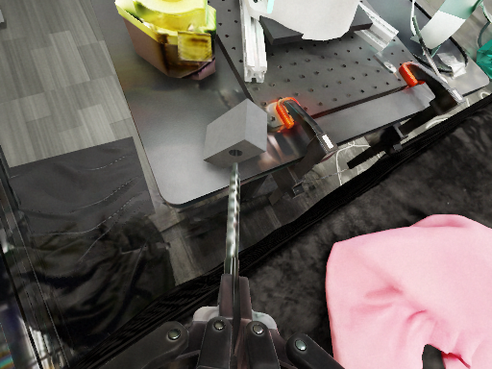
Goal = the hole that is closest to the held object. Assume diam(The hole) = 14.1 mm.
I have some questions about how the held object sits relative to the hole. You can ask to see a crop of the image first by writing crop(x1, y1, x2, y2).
crop(180, 100, 280, 200)
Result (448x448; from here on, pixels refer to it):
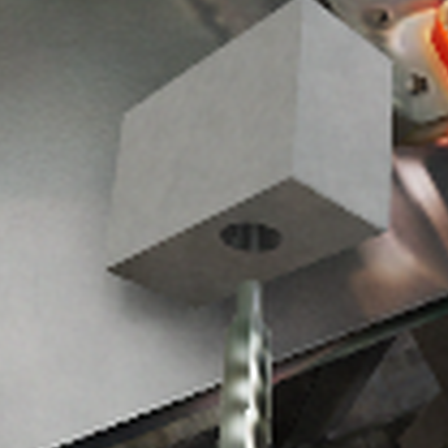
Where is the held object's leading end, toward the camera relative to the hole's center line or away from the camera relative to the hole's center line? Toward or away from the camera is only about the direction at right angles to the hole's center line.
Away
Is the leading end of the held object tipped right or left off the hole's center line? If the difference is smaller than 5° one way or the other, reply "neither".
neither
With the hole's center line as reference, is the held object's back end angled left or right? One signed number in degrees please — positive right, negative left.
2
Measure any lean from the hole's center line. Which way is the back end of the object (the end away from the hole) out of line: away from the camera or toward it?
Toward it
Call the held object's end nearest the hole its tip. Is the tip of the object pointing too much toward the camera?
No
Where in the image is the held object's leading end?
(249, 288)
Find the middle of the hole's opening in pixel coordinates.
(251, 237)
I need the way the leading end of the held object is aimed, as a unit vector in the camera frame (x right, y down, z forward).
[0.00, -0.82, 0.57]
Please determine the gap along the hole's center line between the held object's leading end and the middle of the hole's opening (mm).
11.1 mm
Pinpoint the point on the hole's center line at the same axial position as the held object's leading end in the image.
(248, 281)
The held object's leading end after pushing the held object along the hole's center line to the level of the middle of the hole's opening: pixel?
(253, 245)
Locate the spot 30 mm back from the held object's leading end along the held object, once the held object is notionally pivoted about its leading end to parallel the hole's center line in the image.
(240, 415)
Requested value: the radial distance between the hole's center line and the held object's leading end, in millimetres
3.6 mm
